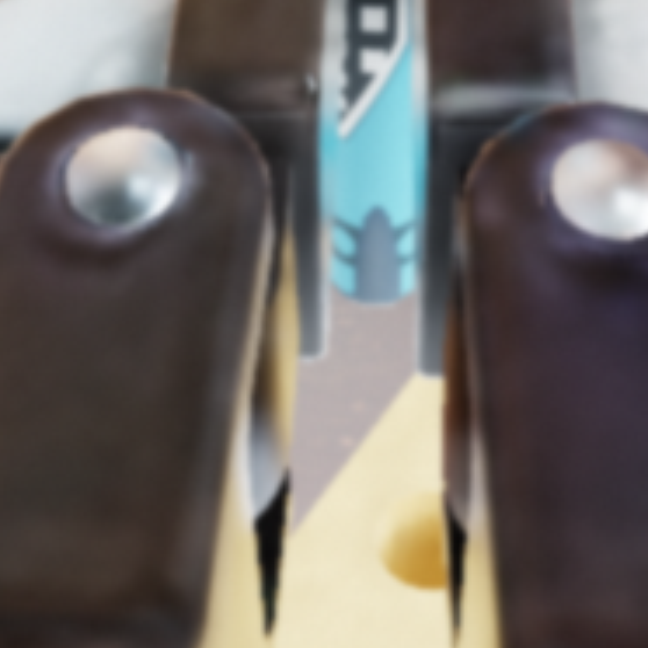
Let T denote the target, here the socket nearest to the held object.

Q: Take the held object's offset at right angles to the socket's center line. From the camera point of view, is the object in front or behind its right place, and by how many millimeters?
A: Behind, 3.3 mm

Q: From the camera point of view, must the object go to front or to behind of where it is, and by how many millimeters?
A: To front, 3.3 mm

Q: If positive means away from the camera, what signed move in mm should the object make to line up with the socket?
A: -3.3 mm

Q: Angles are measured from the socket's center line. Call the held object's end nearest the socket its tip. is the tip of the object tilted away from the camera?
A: yes

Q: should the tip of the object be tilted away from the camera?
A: no

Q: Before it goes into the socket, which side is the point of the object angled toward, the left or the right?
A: It's angled toward the left.

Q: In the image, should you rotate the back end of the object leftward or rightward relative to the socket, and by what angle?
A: Leftward, 2°

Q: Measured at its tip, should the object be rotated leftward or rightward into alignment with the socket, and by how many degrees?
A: Rightward, 2°

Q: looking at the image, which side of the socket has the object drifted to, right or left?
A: left

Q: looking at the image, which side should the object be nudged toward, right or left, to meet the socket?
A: right

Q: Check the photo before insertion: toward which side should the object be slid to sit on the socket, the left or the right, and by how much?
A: The right, 4.4 mm
